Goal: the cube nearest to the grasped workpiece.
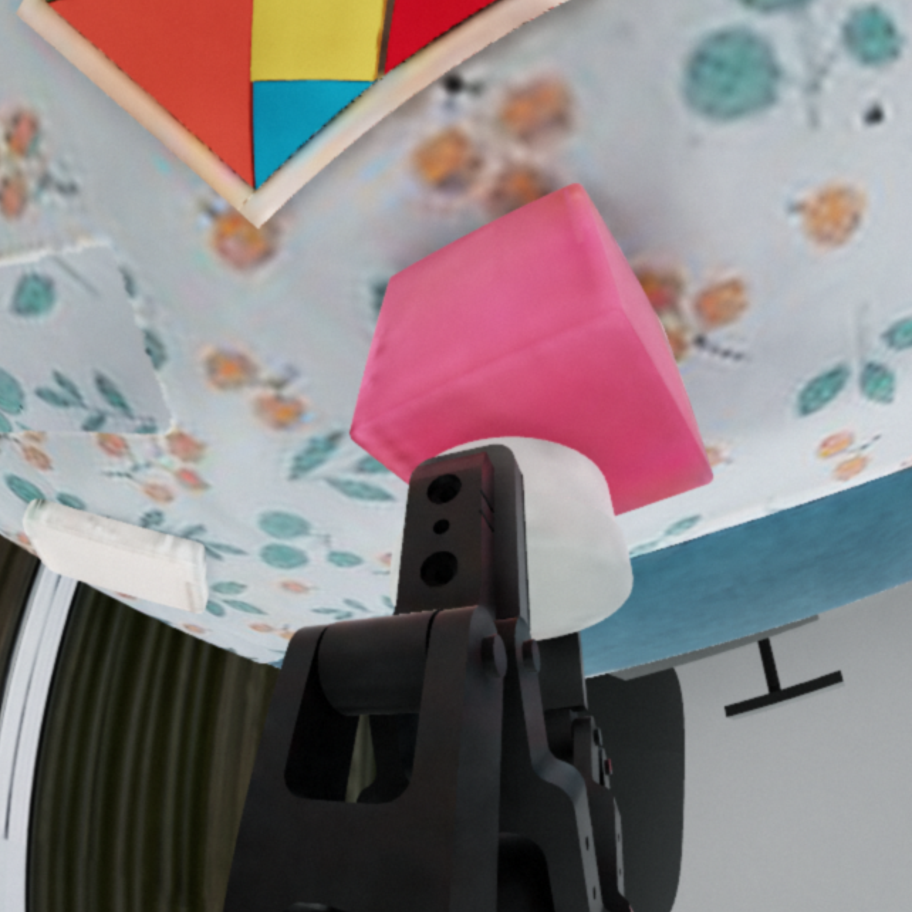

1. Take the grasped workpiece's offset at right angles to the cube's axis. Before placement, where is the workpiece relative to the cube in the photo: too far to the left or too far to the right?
It's too far to the left.
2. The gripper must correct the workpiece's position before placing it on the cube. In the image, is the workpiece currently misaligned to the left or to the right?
To the left
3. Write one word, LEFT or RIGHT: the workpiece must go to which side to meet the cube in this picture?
RIGHT
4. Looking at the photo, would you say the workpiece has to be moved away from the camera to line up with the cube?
No
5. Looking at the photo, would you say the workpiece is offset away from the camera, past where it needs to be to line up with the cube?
Yes
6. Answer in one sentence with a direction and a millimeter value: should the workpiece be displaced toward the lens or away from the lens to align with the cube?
It should be displaced 10 mm toward the lens.
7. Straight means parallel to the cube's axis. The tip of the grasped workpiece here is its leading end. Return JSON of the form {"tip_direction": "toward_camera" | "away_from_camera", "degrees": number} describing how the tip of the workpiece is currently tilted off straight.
{"tip_direction": "away_from_camera", "degrees": 2}
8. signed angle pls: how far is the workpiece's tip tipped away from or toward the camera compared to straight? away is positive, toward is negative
+2°
